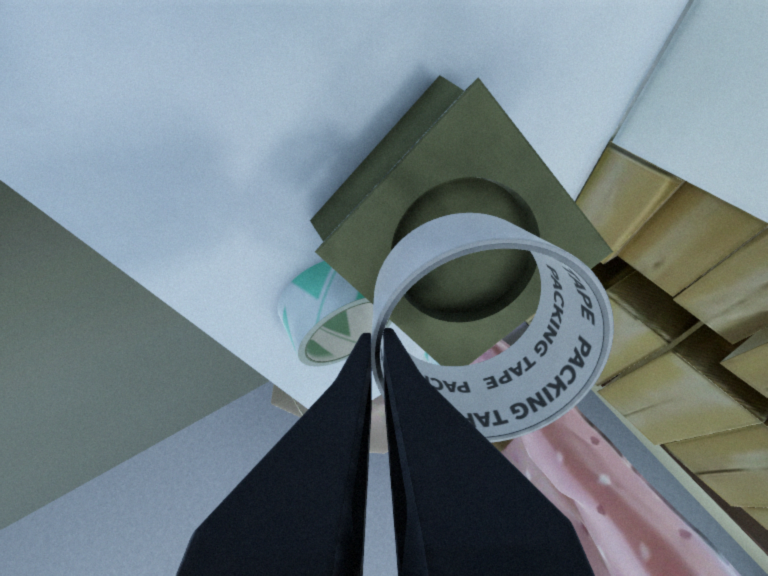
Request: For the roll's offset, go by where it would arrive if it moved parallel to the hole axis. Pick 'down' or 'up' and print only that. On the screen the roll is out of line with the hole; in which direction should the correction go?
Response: up

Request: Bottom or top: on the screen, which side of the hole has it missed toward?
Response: bottom

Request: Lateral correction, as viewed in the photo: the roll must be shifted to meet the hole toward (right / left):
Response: Right

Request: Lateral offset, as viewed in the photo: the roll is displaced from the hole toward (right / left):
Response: Left

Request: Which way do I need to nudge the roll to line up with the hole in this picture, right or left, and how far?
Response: Right, 9.2 mm

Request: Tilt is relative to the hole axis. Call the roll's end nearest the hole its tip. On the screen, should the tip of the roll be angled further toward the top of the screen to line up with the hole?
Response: No

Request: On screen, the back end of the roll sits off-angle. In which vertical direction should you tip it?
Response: Up
